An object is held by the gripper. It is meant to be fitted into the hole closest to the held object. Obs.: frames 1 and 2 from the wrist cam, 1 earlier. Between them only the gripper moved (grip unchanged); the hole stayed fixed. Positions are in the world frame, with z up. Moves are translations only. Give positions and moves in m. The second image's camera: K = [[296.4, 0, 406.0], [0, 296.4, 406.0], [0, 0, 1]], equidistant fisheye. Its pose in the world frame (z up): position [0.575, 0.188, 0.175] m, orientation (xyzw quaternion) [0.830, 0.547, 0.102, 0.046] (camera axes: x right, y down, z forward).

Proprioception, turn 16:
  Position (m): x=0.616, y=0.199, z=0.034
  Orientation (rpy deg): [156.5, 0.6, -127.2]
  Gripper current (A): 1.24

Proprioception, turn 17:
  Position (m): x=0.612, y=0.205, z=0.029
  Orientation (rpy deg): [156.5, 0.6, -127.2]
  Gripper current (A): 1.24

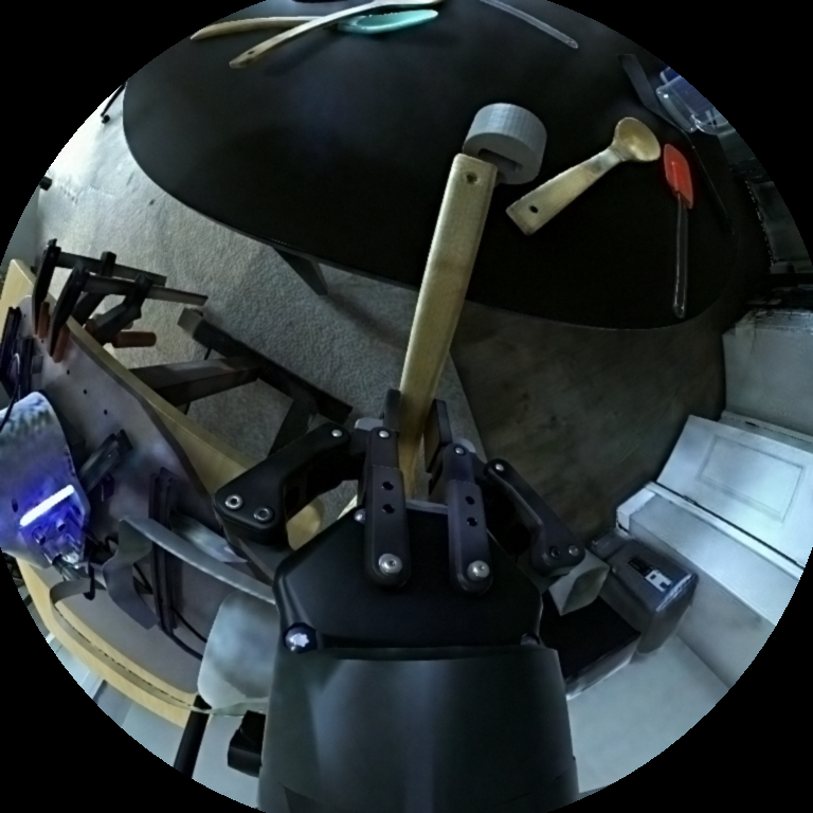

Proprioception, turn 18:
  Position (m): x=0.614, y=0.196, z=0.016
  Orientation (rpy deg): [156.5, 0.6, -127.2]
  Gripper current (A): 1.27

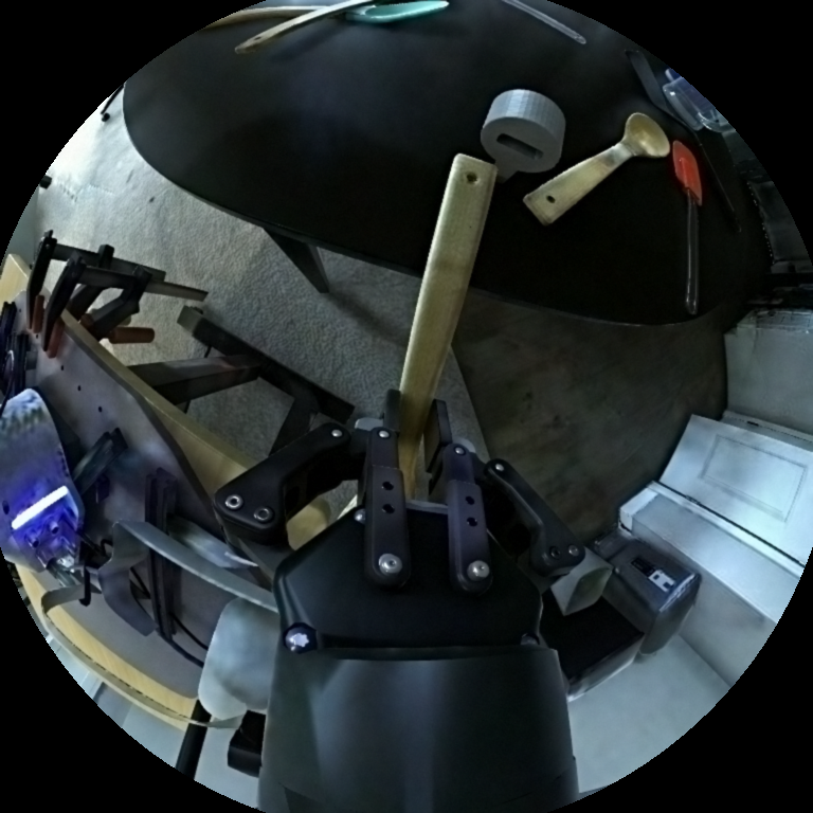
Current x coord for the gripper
0.614
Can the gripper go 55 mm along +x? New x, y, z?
x=0.669, y=0.196, z=0.016
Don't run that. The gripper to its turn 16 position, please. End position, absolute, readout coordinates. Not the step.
x=0.616, y=0.199, z=0.034
